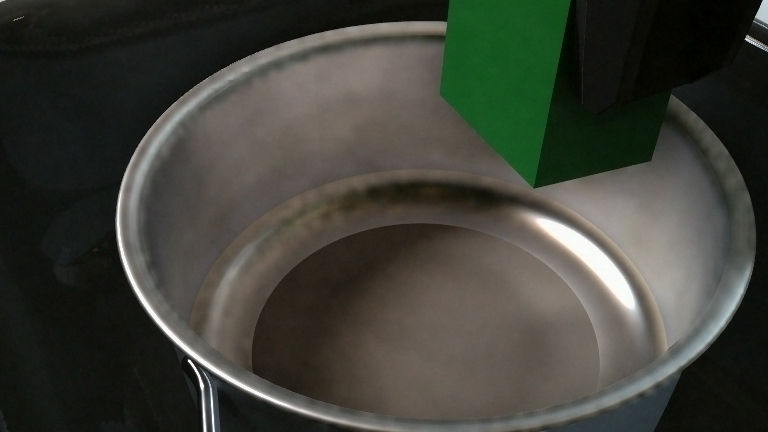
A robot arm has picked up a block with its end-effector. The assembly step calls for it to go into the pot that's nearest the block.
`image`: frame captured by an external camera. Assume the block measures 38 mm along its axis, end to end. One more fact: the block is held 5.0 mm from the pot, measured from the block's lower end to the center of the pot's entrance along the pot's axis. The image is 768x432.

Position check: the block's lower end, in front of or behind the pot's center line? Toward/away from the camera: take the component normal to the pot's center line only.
behind
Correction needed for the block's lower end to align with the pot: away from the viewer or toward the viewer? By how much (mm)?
11.1 mm toward
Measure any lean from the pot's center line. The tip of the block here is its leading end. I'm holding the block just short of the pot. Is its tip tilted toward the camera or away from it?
Toward the camera.
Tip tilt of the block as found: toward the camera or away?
As found, the tip is tilted 5.1° toward the camera.
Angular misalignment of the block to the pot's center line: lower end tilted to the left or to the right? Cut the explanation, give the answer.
left
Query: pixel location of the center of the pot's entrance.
[431, 170]
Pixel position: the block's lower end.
[540, 126]
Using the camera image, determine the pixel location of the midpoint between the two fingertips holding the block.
[565, 30]
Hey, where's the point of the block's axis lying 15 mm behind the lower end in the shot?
[553, 58]
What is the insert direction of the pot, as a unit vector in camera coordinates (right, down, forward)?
[0.01, 0.75, 0.67]
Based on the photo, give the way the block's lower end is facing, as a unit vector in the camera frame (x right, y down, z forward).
[-0.05, 0.80, 0.60]
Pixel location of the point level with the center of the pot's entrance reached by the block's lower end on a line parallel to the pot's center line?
[537, 146]
